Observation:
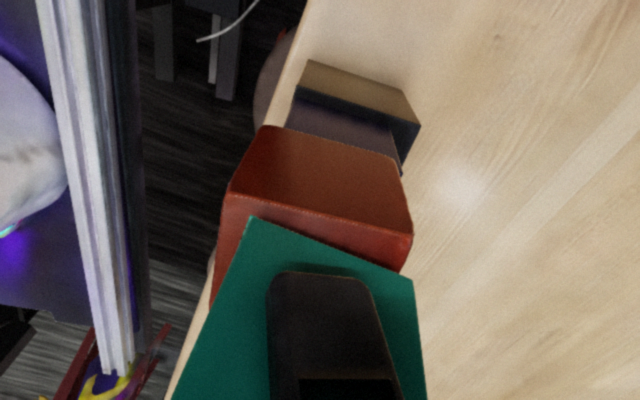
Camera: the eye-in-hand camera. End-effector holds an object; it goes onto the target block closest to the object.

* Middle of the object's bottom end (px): (301, 297)
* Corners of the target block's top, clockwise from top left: (222, 190), (420, 238), (358, 352), (205, 320)
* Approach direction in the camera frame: [0.05, -0.54, 0.84]
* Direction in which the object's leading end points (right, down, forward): [0.13, -0.58, 0.81]
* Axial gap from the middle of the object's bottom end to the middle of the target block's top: 3 mm
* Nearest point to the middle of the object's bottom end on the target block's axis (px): (300, 291)
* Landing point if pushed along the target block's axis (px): (302, 290)

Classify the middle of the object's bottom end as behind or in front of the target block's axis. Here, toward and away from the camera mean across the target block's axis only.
Behind

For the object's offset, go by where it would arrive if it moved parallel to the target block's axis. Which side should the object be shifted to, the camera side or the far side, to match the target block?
The camera side, 3 mm.

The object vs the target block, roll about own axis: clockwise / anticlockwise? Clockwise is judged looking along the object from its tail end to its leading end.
Clockwise

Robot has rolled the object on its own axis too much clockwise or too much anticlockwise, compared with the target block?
clockwise

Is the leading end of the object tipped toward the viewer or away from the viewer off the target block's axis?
Toward

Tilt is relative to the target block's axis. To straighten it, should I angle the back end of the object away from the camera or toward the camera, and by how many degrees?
Toward the camera, 4 degrees

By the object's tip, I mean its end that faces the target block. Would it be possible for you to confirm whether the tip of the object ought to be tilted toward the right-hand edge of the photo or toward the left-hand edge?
It ought to be tilted toward the left-hand edge.

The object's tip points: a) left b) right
b

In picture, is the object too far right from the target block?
Yes

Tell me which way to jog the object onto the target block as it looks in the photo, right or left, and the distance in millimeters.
Left, 1 millimeter

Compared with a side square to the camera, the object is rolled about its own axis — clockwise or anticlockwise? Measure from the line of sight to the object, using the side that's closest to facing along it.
Clockwise
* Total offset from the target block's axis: 3 mm
